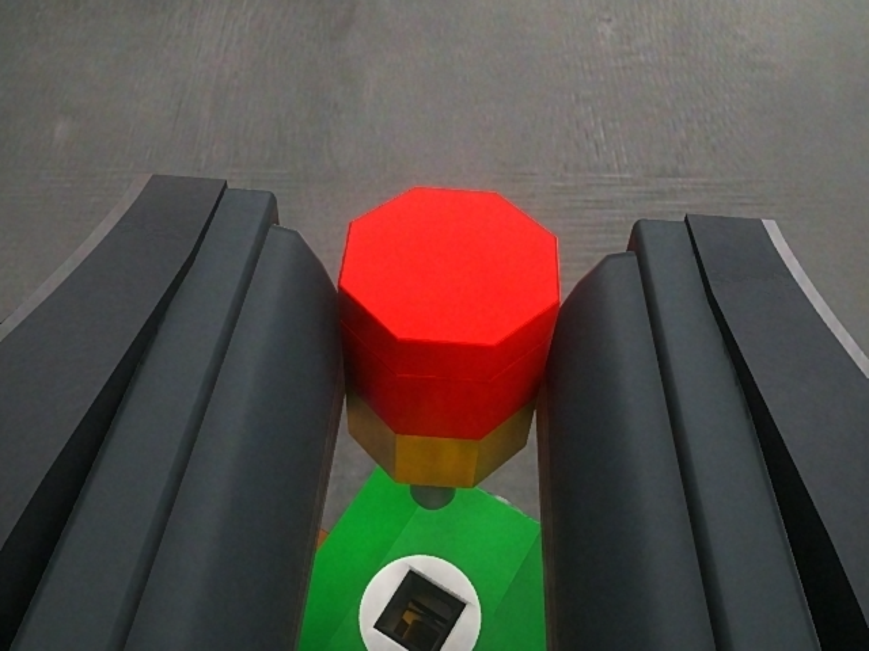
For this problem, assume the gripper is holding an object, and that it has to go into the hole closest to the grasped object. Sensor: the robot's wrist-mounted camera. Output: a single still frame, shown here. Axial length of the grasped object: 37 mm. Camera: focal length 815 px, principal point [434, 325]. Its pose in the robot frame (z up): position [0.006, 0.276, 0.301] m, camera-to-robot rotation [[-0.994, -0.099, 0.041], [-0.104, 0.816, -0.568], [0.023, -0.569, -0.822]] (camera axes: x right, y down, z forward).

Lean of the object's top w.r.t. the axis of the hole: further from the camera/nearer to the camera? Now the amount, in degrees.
Further, 5°
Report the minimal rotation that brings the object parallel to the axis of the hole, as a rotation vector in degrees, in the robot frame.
[-5, 0, 0]
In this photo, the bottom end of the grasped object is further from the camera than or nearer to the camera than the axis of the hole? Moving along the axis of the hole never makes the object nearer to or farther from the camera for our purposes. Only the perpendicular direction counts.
Further
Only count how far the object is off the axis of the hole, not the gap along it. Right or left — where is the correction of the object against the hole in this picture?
Left
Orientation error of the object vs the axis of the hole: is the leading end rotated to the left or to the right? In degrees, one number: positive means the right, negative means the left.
-1
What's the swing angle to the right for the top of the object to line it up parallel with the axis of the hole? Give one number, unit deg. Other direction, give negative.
-1
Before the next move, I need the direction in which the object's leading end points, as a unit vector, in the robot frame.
[0.01, 0.09, -1.00]
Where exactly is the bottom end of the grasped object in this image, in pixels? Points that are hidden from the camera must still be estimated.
[432, 496]
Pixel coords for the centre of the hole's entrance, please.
[420, 614]
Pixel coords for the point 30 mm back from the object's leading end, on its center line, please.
[446, 319]
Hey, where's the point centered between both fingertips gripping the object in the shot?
[447, 302]
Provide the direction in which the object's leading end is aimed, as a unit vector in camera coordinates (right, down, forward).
[-0.04, 0.64, 0.77]
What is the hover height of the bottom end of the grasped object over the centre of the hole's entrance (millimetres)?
5.8 mm
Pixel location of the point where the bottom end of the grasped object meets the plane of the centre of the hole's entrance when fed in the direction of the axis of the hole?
[431, 516]
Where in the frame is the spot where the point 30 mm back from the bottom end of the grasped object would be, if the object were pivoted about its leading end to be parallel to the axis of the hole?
[440, 345]
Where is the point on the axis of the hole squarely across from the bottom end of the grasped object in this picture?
[421, 599]
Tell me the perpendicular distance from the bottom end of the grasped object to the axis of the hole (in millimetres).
11.0 mm
